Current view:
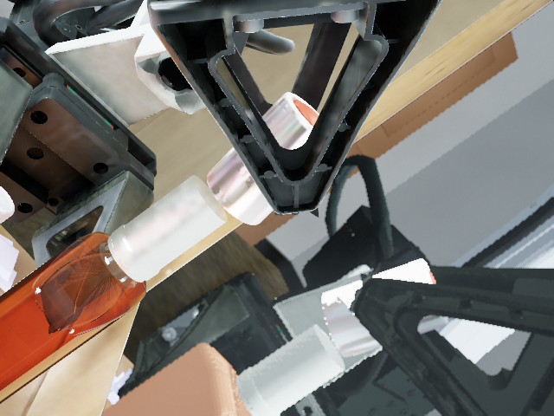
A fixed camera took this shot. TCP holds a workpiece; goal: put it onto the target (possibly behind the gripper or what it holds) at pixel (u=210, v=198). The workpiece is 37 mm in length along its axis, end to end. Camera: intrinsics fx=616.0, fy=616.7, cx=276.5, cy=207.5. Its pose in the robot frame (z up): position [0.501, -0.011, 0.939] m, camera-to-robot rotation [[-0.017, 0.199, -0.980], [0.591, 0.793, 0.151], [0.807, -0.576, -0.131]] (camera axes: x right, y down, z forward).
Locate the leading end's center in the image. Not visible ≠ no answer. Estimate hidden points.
[234, 198]
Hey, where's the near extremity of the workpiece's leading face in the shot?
[223, 207]
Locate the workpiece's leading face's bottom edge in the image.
[258, 223]
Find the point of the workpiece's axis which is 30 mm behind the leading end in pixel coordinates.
[299, 132]
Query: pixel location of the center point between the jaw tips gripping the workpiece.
[287, 180]
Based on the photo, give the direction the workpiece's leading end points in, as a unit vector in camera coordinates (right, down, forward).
[-0.68, 0.65, 0.34]
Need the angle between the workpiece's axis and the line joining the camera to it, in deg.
68°
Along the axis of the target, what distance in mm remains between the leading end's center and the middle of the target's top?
5.6 mm
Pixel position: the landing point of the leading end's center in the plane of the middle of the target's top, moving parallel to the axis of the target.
[220, 208]
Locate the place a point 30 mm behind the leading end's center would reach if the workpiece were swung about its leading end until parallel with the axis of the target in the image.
[310, 142]
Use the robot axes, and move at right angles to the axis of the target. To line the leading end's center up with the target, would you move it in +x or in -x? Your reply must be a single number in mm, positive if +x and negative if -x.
2.3
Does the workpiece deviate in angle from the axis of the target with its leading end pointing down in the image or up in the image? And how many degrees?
Down, 8°
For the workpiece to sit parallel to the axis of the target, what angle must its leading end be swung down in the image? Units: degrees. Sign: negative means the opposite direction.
-8
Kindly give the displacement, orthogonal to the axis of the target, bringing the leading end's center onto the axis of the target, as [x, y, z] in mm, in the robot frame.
[2.3, -4.7, 0.0]
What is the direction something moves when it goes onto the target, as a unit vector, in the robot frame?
[0.00, 0.00, -1.00]
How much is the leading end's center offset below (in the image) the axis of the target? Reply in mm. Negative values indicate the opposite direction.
4.5
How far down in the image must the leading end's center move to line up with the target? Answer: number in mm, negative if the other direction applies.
-4.5
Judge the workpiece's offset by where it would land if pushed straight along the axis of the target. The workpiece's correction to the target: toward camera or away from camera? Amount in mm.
Toward camera, 2.7 mm.
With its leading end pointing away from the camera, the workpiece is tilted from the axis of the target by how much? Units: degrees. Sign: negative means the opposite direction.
12
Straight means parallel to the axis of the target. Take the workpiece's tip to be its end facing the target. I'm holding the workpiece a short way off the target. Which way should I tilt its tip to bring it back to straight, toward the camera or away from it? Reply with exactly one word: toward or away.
toward
